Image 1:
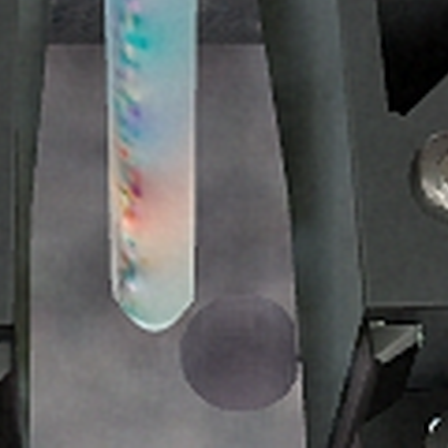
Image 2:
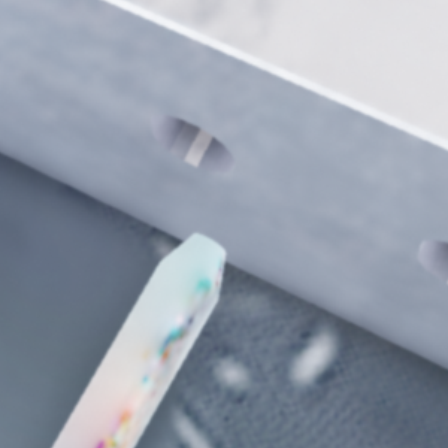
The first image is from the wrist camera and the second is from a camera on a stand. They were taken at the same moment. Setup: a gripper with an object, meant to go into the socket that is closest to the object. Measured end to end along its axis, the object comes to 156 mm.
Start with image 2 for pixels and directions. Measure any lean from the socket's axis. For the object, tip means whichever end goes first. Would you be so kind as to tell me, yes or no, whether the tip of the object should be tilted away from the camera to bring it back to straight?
Yes

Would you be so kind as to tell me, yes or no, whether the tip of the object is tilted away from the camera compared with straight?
No

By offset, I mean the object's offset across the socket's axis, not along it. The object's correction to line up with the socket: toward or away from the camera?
Away

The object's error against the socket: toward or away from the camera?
Toward

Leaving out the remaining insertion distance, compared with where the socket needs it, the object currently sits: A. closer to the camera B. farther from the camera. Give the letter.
A

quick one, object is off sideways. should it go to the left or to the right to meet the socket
to the left

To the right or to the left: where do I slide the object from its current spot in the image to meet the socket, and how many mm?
To the left, 7 mm

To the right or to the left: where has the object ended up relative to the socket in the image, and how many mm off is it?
To the right, 7 mm

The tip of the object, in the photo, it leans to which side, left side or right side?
right

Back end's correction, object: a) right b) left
a
